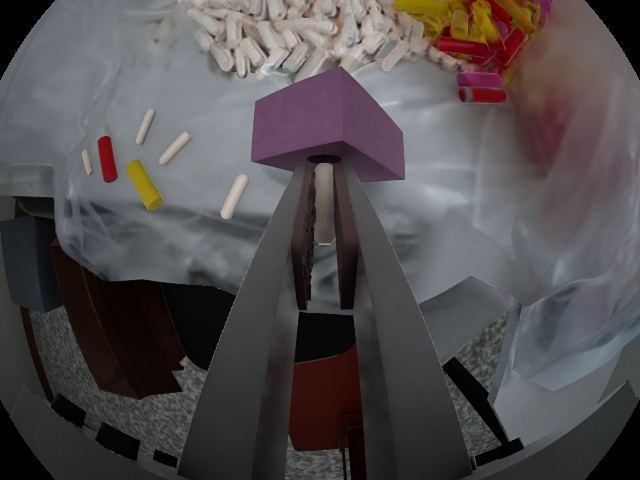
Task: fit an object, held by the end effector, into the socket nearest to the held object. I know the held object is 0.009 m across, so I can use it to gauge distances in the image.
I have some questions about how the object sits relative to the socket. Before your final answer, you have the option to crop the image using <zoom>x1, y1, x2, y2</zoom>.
<zoom>270, 130, 380, 240</zoom>
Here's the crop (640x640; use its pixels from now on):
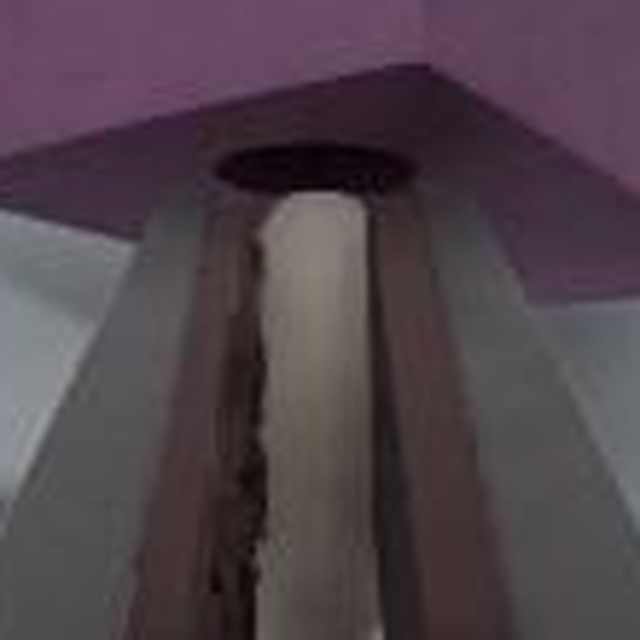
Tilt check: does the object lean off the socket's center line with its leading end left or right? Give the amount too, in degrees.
0°
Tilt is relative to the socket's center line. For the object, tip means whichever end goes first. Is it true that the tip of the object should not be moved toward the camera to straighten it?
No
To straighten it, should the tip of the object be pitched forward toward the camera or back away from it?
The tip should be pitched forward toward the camera.
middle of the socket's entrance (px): (315, 171)
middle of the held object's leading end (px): (319, 205)
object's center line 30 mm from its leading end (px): (318, 623)
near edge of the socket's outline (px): (315, 141)
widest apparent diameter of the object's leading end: 109 px
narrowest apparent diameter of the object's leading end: 47 px
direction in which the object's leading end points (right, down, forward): [0.01, -0.99, 0.15]
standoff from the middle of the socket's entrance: 2.5 mm
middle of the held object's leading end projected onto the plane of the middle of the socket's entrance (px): (319, 172)
